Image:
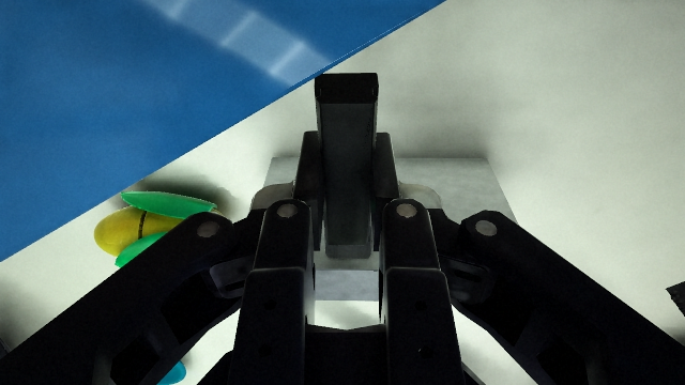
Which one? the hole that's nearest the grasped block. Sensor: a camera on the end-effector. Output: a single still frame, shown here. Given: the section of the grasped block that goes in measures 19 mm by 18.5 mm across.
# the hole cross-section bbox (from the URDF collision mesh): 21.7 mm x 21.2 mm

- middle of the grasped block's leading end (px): [346, 228]
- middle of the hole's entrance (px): [347, 241]
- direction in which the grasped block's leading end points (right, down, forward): [0.01, 0.66, 0.75]
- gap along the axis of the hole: 14 mm
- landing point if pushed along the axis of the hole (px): [346, 250]
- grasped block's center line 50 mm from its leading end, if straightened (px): [345, 119]
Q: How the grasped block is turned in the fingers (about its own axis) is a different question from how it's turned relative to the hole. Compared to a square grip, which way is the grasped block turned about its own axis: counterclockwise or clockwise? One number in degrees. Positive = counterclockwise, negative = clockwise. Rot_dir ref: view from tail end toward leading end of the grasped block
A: 0
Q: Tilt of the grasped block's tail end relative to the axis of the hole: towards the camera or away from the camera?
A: towards
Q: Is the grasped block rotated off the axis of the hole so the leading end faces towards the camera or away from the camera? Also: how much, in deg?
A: away, 11 degrees
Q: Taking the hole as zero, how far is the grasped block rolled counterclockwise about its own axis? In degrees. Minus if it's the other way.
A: 1
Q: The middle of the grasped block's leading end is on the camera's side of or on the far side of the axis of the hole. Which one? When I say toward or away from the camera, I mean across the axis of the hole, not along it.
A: camera's side
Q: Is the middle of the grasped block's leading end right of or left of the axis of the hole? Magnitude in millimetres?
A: left, 1 mm
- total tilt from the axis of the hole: 11 degrees
